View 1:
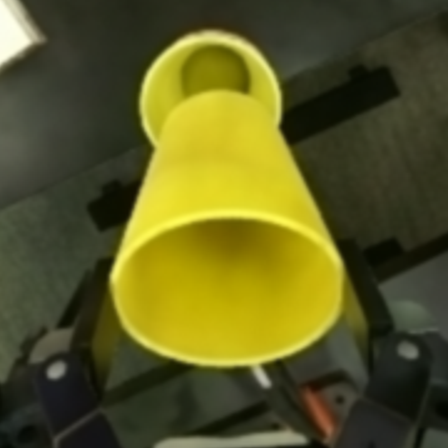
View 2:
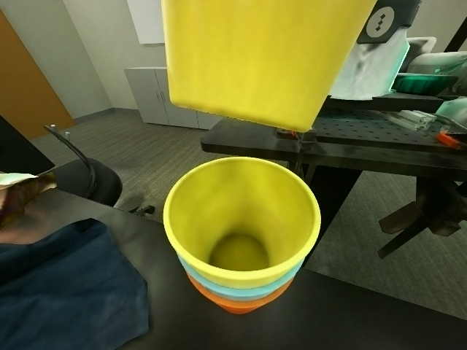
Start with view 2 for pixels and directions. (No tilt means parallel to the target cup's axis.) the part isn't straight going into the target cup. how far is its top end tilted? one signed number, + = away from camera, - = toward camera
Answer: +18°

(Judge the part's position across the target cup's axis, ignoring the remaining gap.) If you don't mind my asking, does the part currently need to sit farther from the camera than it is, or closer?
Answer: closer

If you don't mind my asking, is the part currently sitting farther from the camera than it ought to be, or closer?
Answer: farther

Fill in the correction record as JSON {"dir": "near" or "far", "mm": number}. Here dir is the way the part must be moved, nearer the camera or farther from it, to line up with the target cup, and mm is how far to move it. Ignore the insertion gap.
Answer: {"dir": "near", "mm": 8.3}

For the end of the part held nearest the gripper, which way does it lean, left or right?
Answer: right

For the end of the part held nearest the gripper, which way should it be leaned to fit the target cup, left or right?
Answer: left
